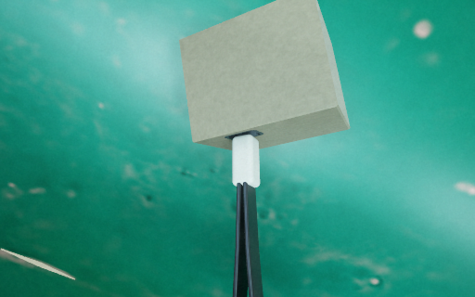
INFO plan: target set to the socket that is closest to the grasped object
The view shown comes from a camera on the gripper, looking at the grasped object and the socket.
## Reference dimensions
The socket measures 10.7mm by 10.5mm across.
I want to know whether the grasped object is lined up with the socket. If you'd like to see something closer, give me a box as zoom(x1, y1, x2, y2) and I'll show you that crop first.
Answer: zoom(180, 100, 300, 220)
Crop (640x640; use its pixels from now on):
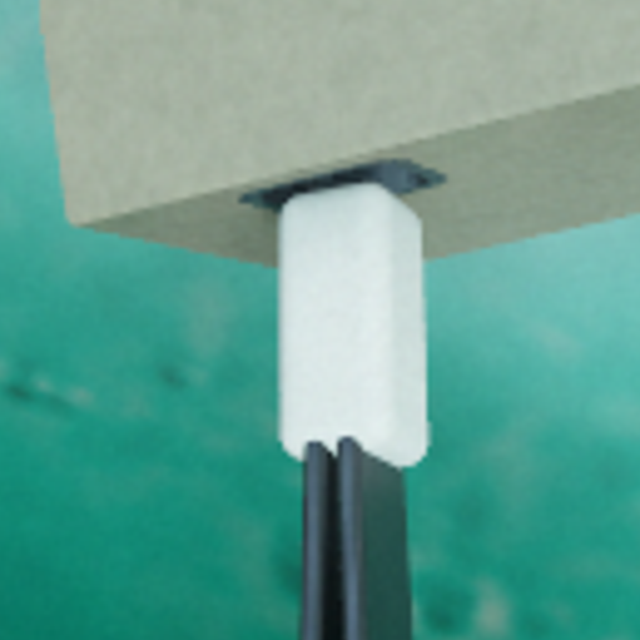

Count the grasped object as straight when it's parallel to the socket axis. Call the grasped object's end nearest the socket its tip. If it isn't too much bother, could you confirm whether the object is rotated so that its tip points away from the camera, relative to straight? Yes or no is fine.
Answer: Yes

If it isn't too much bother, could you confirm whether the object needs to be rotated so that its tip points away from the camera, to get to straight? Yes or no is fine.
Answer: No

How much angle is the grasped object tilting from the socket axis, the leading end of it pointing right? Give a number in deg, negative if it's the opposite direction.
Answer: 8

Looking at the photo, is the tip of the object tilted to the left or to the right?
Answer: To the right.

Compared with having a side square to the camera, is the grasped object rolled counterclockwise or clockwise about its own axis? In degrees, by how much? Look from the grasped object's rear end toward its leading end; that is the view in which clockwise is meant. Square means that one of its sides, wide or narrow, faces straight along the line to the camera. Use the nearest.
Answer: Counterclockwise, 24°
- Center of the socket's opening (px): (345, 189)
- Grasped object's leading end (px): (351, 200)
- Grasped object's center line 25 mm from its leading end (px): (356, 552)
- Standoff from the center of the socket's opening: 0.9 mm
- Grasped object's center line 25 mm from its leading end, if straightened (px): (408, 552)
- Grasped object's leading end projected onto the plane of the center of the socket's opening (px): (349, 188)
